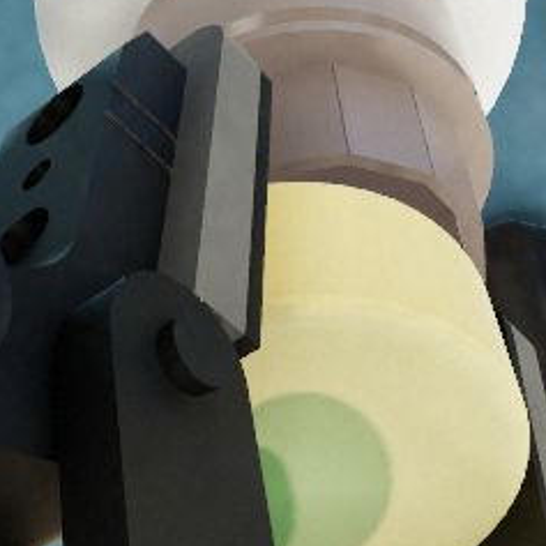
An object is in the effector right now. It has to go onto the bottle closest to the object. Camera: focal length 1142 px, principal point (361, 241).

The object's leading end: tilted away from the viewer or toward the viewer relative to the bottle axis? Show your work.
If it were straight, the object would be seen about 50° from end-on
It's seen about 43° from end-on
Its tail end leans 50 - 43 = 7° toward the viewer, so its leading end points away from the viewer
So: Away
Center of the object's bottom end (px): (287, 344)
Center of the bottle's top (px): (324, 281)
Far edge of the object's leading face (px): (307, 479)
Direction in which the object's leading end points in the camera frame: [-0.13, -0.61, 0.79]
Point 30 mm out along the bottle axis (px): (361, 537)
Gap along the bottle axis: 8.0 mm
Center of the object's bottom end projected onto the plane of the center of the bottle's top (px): (281, 285)
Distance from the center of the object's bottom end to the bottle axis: 4.5 mm
